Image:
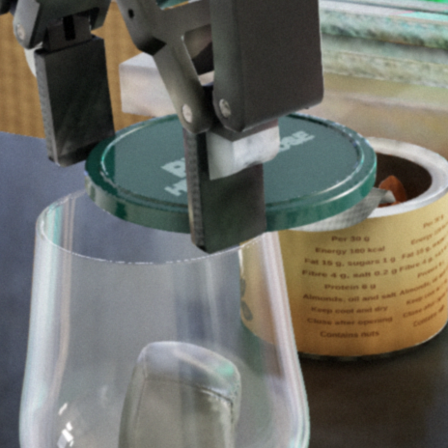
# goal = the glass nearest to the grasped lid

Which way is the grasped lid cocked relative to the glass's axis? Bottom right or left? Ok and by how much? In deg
0°
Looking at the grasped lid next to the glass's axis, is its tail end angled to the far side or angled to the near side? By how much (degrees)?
near side, 2°
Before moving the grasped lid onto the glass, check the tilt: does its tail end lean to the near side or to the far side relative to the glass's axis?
near side
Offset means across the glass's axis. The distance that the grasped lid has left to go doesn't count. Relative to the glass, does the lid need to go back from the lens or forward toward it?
Forward toward the lens, 18 mm.
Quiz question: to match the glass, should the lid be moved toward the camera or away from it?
Toward it
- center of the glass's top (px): [155, 217]
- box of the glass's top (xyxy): [36, 176, 275, 265]
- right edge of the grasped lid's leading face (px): [375, 171]
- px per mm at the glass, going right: 3.4
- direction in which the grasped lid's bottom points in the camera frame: [0.04, 0.91, 0.42]
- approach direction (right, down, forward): [0.03, 0.92, 0.39]
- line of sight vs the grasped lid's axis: 67°
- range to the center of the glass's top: 54.2 cm
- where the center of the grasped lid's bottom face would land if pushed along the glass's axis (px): [230, 193]
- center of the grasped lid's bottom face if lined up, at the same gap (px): [155, 200]
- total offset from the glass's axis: 29 mm
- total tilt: 2°
